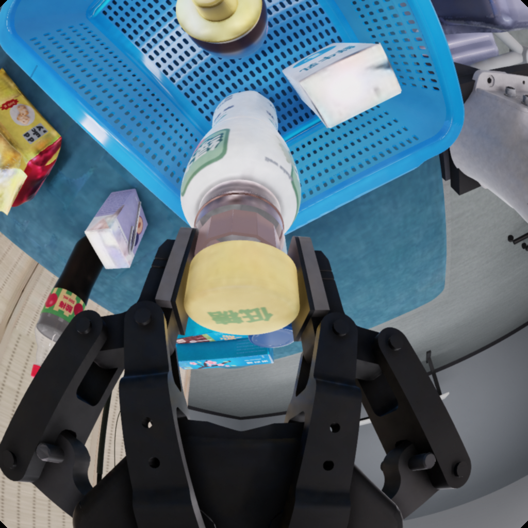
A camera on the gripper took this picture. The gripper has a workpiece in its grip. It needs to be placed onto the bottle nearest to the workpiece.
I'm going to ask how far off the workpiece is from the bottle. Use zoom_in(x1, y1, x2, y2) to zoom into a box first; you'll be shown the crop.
zoom_in(160, 150, 340, 330)
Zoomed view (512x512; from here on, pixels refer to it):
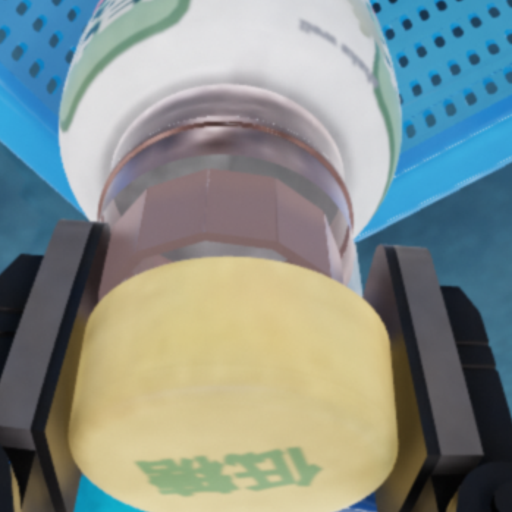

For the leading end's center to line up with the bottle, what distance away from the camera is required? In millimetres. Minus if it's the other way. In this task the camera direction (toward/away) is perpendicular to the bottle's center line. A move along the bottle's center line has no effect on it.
-0.3
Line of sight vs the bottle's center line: 48°
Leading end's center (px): (236,357)
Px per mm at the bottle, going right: 7.3
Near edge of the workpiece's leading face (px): (240,254)

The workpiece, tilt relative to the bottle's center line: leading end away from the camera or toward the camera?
Toward

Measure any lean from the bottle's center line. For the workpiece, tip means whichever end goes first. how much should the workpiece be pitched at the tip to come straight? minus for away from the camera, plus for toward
-6°
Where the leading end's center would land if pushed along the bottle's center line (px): (236,331)
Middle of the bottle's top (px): (221,329)
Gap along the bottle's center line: 4.6 mm
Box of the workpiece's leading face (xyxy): [85, 254, 389, 429]
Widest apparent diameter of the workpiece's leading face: 304 px
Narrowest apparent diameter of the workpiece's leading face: 174 px
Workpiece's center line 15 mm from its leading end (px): (232,459)
